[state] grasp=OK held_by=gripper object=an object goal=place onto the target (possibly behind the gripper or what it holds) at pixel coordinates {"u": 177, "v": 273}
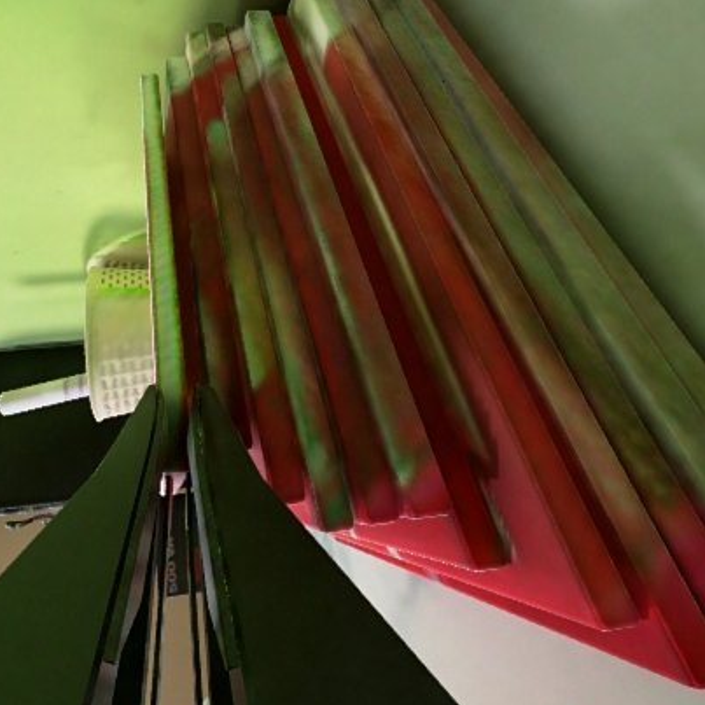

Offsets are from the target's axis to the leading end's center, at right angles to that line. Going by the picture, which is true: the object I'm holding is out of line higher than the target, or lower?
lower
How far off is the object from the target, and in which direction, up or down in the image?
6.8 mm down
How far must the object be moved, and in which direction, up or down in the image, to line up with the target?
6.8 mm up
